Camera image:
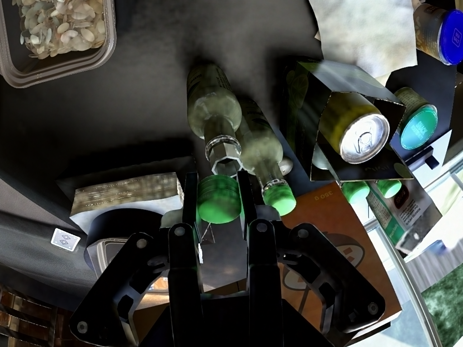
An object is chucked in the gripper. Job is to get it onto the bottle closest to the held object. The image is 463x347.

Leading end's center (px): (218, 188)
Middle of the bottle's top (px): (227, 168)
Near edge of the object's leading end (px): (214, 173)
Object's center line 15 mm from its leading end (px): (219, 208)
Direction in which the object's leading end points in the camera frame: [-0.08, -0.68, 0.73]
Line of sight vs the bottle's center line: 44°
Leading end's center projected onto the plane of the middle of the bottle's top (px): (214, 169)

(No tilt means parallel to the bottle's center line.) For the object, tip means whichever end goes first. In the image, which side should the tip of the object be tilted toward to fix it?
Left

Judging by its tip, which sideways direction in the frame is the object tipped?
Right
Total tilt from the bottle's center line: 6°
